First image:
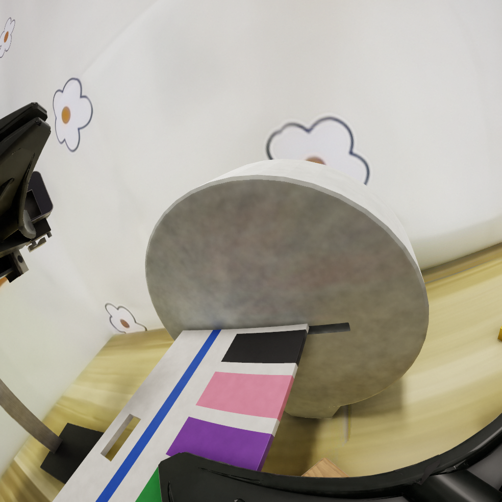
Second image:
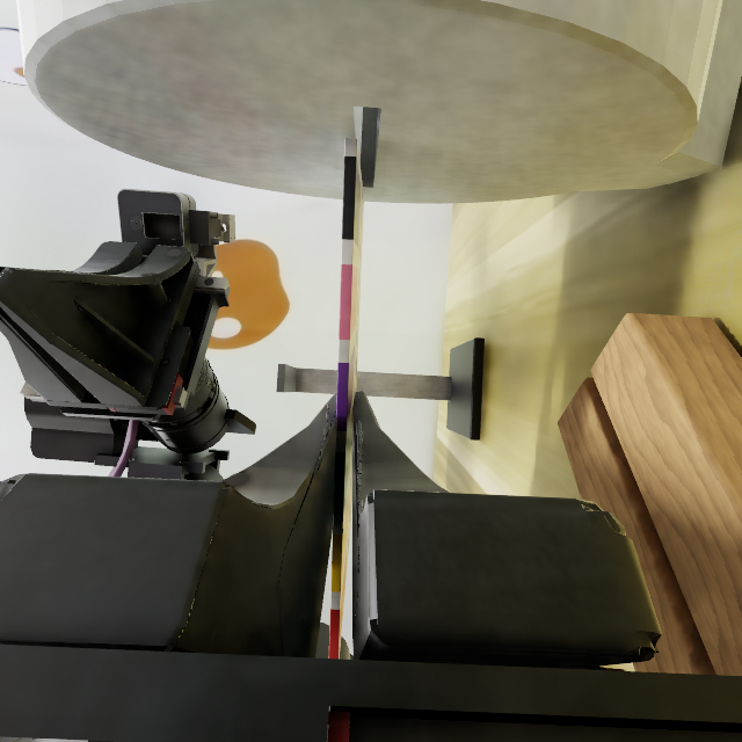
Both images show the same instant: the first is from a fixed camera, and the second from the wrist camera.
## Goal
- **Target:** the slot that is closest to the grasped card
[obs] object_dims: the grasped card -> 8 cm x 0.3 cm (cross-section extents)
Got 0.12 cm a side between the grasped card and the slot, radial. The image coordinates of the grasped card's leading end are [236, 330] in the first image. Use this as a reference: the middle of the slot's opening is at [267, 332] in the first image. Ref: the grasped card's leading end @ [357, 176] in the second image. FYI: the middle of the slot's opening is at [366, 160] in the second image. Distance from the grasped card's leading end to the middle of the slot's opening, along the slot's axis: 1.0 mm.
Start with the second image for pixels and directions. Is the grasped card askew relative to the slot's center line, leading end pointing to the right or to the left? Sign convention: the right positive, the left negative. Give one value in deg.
-1
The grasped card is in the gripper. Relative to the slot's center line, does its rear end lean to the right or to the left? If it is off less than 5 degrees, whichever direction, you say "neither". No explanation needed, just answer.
neither
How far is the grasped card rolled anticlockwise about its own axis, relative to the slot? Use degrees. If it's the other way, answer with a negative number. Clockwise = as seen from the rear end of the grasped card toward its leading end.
1
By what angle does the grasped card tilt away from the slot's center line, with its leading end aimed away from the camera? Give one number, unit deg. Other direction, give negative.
1
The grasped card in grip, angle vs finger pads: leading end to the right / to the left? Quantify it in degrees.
0 degrees
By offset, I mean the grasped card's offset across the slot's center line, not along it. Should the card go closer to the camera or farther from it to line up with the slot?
Closer
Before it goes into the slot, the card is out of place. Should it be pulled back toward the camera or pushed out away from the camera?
Pulled back
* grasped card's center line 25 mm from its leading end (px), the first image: [215, 366]
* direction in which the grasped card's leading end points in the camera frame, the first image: [0.35, -0.48, 0.81]
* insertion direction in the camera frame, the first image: [0.36, -0.47, 0.81]
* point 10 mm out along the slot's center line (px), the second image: [364, 197]
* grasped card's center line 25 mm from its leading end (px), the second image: [354, 255]
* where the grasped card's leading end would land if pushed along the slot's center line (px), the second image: [357, 172]
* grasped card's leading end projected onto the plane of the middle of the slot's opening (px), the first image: [237, 329]
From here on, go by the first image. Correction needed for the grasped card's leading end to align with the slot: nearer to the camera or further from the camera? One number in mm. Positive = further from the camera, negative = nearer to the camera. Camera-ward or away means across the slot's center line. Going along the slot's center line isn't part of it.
-9.3
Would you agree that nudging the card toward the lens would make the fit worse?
No
